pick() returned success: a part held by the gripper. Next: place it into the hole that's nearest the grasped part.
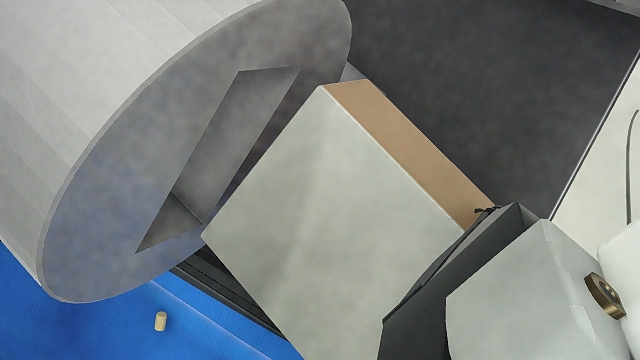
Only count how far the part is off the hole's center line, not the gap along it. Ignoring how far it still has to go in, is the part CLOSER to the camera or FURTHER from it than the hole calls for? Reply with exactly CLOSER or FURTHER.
FURTHER
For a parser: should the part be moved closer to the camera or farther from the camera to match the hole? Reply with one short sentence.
It should be moved closer to the camera.
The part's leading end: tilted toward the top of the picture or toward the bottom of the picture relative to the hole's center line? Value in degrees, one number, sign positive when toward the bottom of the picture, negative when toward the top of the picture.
-5.0
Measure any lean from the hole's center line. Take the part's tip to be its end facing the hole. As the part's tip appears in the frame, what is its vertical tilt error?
Tip tilted up
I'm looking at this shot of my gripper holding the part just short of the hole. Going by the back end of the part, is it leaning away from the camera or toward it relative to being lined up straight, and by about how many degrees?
Away from the camera, 1.9°
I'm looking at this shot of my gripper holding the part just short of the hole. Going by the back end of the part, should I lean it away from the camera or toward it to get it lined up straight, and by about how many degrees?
Toward the camera, 1.9°
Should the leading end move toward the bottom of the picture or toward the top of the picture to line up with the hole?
down
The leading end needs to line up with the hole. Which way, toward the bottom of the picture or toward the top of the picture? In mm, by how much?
down, 12.8 mm
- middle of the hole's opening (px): (218, 160)
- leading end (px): (281, 157)
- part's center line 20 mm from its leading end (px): (328, 209)
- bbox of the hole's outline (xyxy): [134, 65, 303, 254]
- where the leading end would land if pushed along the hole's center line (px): (256, 134)
